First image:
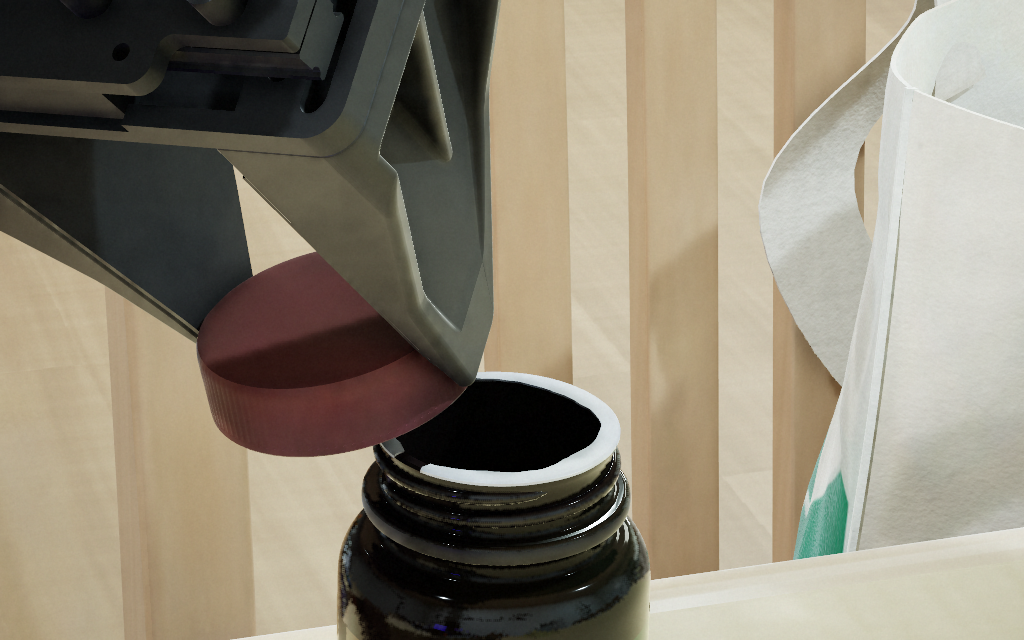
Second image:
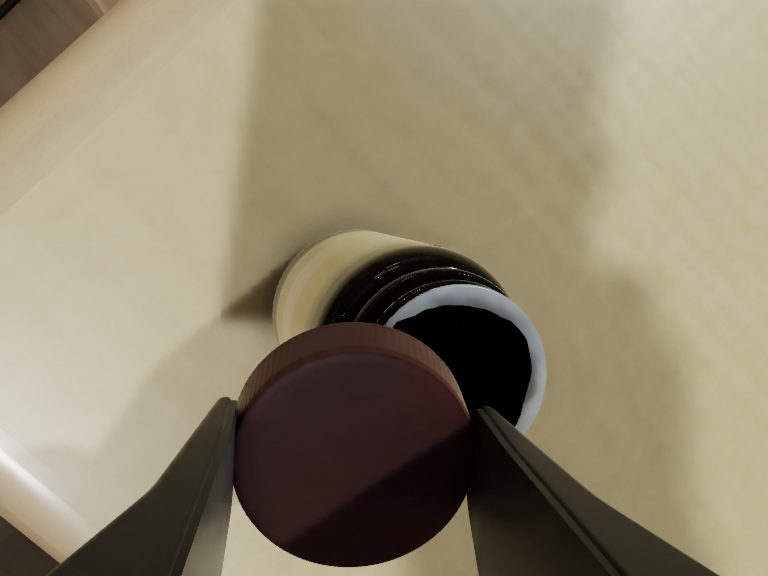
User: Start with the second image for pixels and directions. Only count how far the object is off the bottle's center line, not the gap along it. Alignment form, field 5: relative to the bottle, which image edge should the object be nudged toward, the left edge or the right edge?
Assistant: Right edge
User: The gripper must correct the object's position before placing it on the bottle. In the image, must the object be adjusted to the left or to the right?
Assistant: To the right
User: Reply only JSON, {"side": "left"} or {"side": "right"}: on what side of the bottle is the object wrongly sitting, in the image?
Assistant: {"side": "left"}
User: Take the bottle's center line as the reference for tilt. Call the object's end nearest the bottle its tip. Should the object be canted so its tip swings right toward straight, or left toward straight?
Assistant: Left
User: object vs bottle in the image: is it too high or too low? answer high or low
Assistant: low
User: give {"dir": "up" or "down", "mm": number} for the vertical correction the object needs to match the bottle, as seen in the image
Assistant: {"dir": "up", "mm": 6.4}
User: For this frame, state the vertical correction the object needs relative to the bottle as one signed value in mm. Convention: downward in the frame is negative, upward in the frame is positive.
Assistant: +6.4 mm
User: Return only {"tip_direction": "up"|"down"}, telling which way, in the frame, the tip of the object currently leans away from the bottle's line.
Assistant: {"tip_direction": "up"}
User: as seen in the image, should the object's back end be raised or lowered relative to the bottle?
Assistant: it should be raised.
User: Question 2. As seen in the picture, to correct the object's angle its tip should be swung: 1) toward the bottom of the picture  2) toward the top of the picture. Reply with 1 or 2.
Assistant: 1
